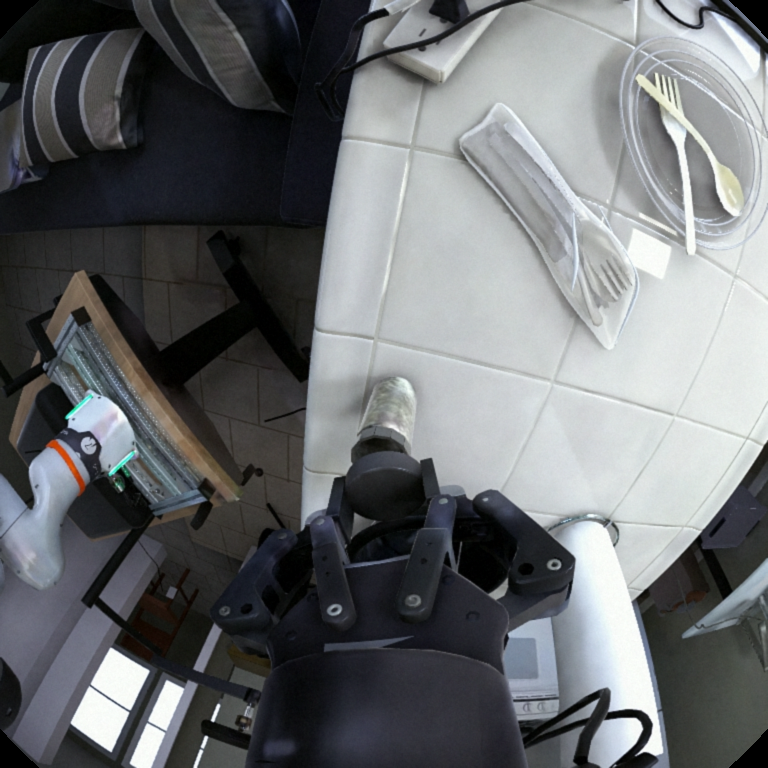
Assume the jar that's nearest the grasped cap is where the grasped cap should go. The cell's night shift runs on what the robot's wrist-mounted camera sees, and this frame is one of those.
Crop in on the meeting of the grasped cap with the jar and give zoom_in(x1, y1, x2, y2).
zoom_in(330, 360, 500, 530)
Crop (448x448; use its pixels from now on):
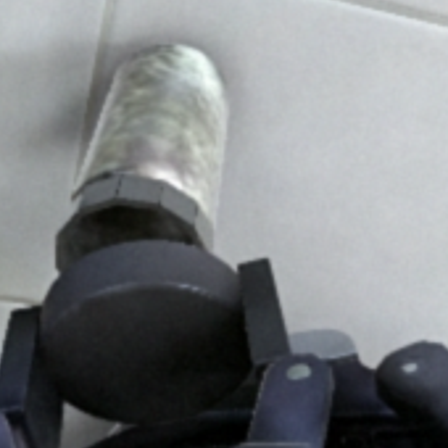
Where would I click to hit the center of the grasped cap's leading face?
(146, 316)
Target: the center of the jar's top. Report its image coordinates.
(131, 263)
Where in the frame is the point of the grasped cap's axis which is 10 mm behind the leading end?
(149, 351)
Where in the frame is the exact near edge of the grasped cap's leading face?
(164, 239)
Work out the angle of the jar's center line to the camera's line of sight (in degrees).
41
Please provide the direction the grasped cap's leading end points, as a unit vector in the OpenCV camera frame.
[-0.06, -0.52, 0.85]
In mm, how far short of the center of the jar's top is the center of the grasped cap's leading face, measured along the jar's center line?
29.7 mm
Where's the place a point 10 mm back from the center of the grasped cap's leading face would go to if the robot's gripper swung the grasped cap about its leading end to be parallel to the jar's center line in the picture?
(139, 349)
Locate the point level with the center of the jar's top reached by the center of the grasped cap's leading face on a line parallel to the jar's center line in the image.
(162, 233)
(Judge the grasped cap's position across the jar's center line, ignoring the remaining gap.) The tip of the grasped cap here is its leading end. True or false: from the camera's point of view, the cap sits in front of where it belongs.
True
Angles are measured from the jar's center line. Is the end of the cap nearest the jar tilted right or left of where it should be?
left
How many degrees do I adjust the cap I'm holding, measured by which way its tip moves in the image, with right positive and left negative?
12°
